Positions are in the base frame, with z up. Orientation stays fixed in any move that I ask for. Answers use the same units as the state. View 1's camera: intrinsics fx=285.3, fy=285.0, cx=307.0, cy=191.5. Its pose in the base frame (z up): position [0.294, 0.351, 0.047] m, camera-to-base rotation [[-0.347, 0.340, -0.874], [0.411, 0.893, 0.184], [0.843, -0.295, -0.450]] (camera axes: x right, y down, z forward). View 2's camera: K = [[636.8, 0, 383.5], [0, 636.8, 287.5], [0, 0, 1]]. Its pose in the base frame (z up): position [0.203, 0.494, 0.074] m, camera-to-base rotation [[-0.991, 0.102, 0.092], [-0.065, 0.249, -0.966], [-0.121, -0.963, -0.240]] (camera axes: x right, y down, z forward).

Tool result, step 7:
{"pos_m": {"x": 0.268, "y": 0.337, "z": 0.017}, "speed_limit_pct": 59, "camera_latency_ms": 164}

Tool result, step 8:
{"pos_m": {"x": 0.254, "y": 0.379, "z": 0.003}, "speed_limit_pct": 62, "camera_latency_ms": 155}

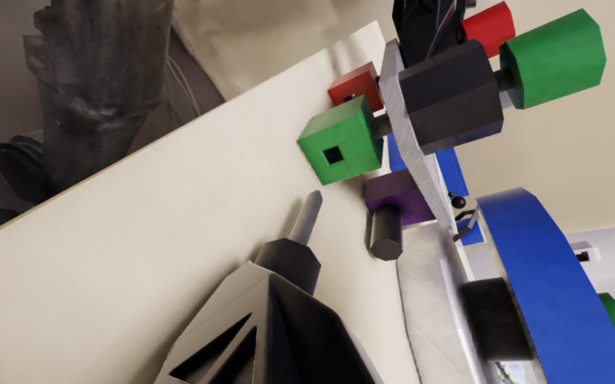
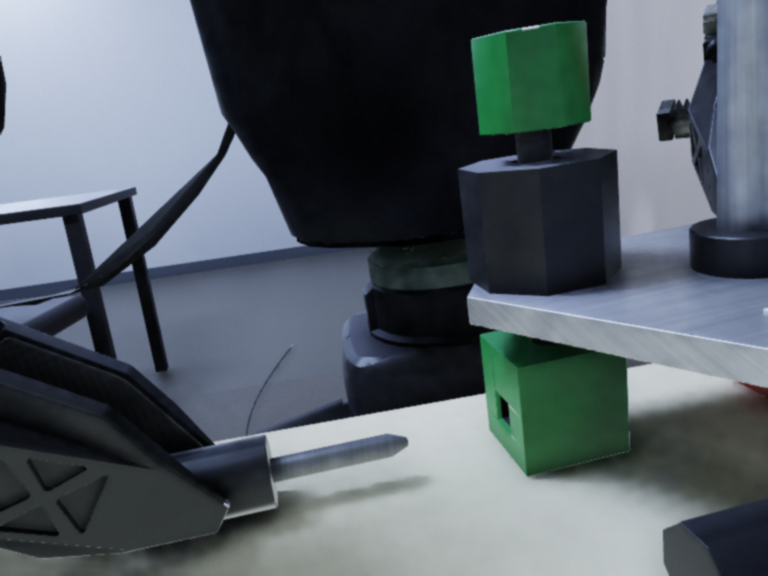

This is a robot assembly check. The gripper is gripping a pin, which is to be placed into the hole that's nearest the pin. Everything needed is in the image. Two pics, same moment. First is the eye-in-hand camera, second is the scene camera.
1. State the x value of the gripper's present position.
0.254

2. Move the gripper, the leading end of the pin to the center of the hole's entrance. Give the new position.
{"x": 0.233, "y": 0.373, "z": 0.005}

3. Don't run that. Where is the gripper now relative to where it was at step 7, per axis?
{"x": -0.014, "y": 0.042, "z": -0.014}

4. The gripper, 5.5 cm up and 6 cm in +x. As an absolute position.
{"x": 0.314, "y": 0.379, "z": 0.058}
